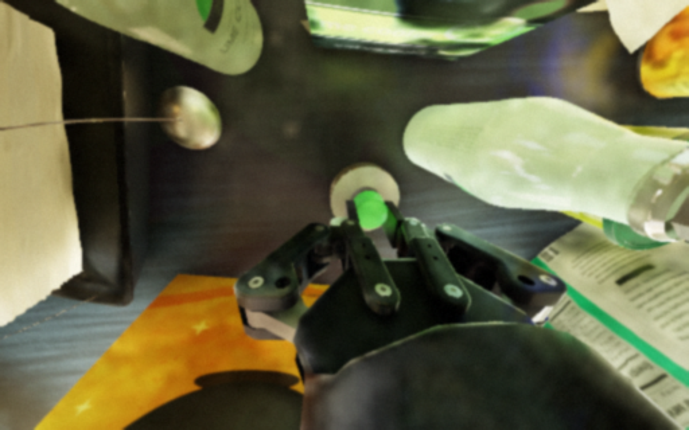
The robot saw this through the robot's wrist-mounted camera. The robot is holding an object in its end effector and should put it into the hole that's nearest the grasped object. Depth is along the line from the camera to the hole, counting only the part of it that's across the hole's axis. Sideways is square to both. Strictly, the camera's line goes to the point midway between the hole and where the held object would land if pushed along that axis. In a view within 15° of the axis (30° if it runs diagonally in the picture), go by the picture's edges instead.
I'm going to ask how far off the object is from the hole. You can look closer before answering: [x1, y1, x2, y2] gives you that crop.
[280, 120, 420, 260]
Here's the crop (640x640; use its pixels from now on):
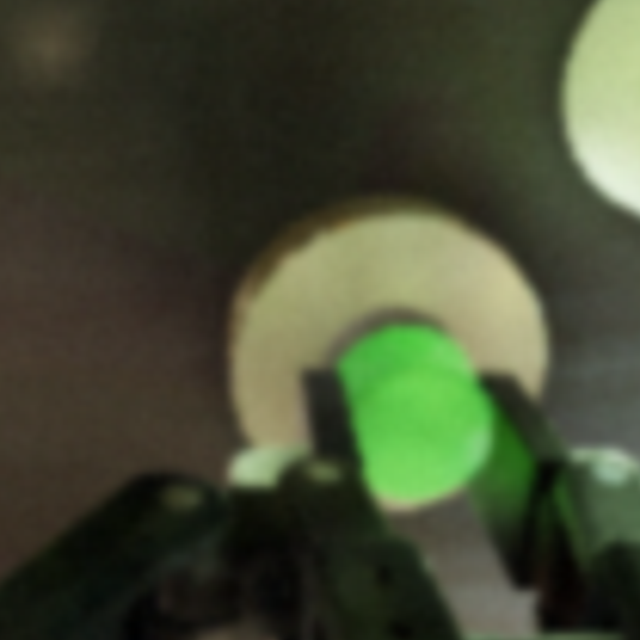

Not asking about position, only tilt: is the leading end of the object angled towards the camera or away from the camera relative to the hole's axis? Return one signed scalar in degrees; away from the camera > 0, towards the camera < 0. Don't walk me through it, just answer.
-1.7

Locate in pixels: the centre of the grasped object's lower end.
(399, 390)

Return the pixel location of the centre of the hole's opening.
(390, 374)

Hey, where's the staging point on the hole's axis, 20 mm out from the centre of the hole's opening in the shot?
(411, 417)

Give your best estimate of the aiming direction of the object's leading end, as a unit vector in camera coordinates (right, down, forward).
[-0.08, -0.47, 0.88]

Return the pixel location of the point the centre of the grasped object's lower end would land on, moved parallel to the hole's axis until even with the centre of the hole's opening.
(388, 366)
